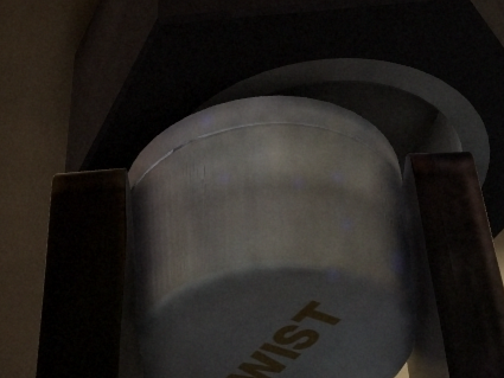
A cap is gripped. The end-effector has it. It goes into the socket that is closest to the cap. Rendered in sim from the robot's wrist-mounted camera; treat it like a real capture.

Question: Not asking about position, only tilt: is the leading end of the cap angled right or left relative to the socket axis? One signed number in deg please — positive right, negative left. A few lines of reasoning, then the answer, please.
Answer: Leading end at (263, 196)
20 mm back along its center line: (275, 342)
If it were straight, that would be at (273, 346)
The difference has a component of 1.7 px right
At about 9.87 px/mm, that's 1.7 / 9.87 = 0.2 mm
Its rear end leans asin(0.2 / 20) = 1° that way, so its leading end points left
So: -1
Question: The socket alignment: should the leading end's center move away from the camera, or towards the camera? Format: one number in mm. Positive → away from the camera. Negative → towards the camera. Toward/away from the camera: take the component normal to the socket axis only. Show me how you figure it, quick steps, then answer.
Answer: Leading end at (263, 196), socket at (324, 180)
Gap along the axis ≈ 3.6 mm
Pushed straight in, it lands at (261, 173)
Its miss has a component of 13.0 px towards the camera
Scale that way ≈ 5.61 px/mm
Offset = 13.0 / 5.61 = 2.3 mm
So: 2.3
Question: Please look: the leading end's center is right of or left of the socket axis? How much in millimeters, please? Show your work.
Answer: Leading end at (263, 196), socket at (324, 180)
Gap along the axis ≈ 3.6 mm
Pushed straight in, it lands at (261, 173)
Its miss has a component of 62.1 px left
Scale that way ≈ 8.55 px/mm
Offset = 62.1 / 8.55 = 7.3 mm
So: 7.3 mm left
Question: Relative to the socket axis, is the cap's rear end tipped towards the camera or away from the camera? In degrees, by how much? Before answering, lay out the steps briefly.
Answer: If it were straight, the cap would be seen about 50° from end-on
It's seen about 48° from end-on
Its rear end leans 50 - 48 = 2° towards the camera, so its leading end points away from the camera
So: 2° towards
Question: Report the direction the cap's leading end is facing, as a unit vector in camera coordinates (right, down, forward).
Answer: [-0.13, -0.72, 0.68]
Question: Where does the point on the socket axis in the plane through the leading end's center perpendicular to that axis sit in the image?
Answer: (327, 203)
